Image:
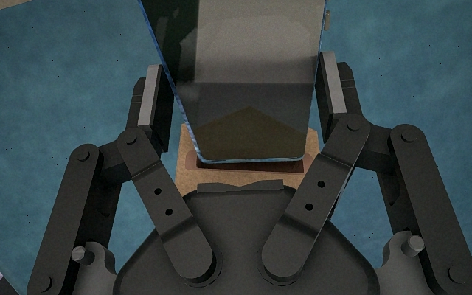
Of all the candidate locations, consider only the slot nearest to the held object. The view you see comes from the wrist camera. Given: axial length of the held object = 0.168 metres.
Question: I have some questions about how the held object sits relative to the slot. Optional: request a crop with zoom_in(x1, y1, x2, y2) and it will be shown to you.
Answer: zoom_in(110, 0, 360, 250)
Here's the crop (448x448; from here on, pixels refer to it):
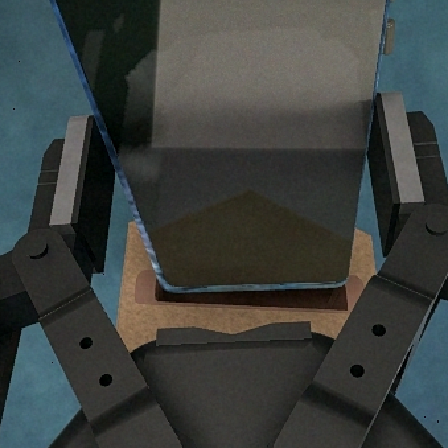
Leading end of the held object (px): [253, 282]
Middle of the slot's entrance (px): [251, 289]
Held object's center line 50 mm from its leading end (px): [244, 205]
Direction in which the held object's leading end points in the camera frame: [0.10, 0.52, 0.85]
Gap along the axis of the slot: 7 mm
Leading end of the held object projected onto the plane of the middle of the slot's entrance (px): [251, 290]
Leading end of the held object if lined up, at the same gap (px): [253, 280]
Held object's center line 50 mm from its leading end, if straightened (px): [269, 204]
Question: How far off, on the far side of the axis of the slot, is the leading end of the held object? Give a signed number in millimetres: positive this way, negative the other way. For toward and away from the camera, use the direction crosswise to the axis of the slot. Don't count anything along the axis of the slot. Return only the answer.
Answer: -1
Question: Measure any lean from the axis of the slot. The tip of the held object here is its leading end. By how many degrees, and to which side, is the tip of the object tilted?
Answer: 9° to the right
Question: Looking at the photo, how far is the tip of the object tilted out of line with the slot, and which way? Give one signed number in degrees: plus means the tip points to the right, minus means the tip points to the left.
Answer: 9°
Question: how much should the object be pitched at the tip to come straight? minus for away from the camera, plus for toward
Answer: +2°
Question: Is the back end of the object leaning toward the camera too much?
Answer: Yes
